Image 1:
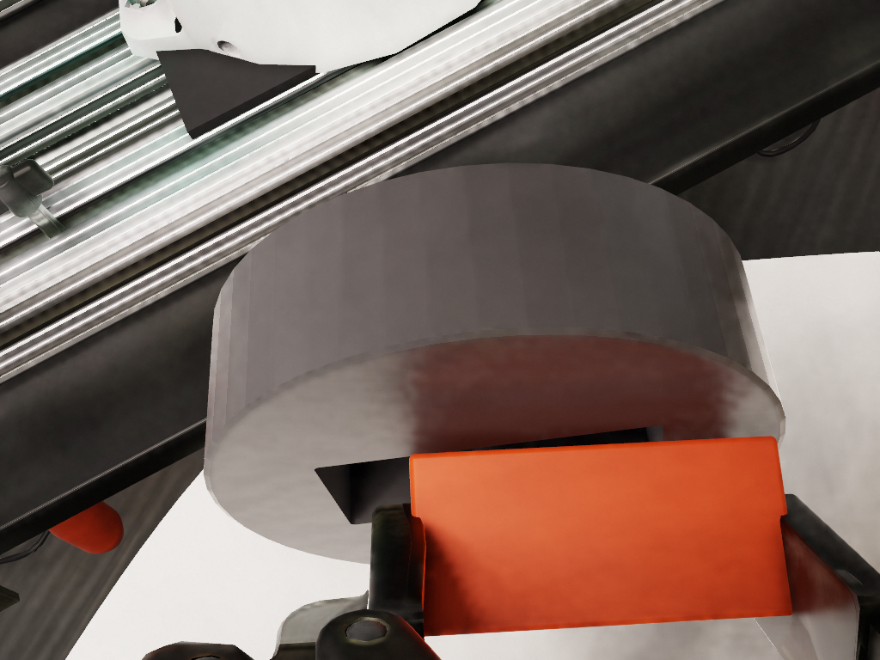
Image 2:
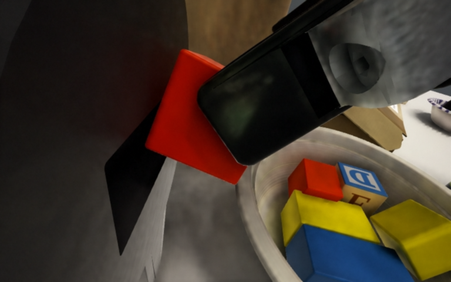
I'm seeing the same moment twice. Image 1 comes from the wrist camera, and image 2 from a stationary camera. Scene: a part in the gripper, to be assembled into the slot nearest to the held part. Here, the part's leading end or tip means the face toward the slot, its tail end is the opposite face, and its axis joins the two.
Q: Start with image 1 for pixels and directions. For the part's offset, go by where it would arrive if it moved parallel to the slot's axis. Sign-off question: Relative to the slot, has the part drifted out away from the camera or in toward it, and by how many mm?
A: In toward the camera, 16 mm
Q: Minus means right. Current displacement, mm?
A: -16 mm
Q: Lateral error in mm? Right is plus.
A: 16 mm
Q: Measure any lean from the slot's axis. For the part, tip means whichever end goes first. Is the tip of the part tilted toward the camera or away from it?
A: toward
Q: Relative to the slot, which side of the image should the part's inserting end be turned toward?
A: Left
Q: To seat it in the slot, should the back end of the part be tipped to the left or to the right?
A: right
